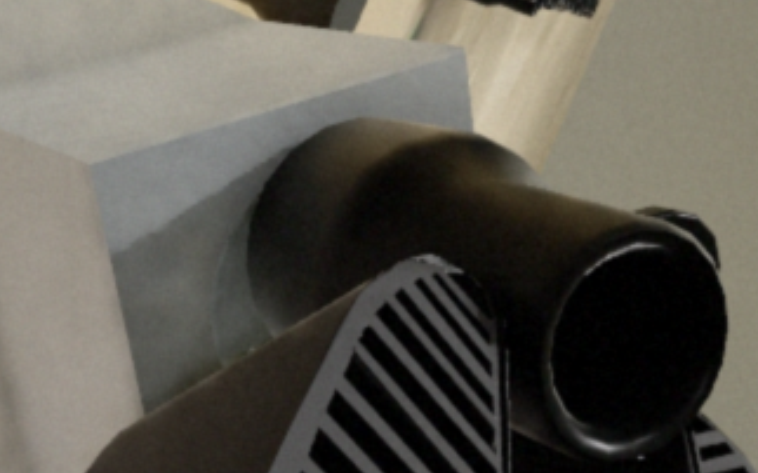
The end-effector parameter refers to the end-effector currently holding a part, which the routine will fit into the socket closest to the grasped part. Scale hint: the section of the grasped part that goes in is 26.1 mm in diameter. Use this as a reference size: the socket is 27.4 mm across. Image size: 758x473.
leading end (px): (366, 247)
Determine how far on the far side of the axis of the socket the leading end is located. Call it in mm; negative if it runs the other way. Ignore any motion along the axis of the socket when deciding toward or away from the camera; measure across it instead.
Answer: 0
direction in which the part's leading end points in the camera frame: [-0.45, -0.18, 0.87]
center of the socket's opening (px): (328, 291)
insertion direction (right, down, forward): [-0.55, -0.22, 0.81]
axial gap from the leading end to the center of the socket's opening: 2 mm
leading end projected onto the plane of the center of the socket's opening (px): (352, 241)
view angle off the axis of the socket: 37.1 deg
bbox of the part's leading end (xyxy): [246, 116, 475, 372]
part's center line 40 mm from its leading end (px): (627, 343)
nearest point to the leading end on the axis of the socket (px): (342, 297)
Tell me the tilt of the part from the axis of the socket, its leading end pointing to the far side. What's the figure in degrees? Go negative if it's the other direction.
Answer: 7.4
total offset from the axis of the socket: 6 mm
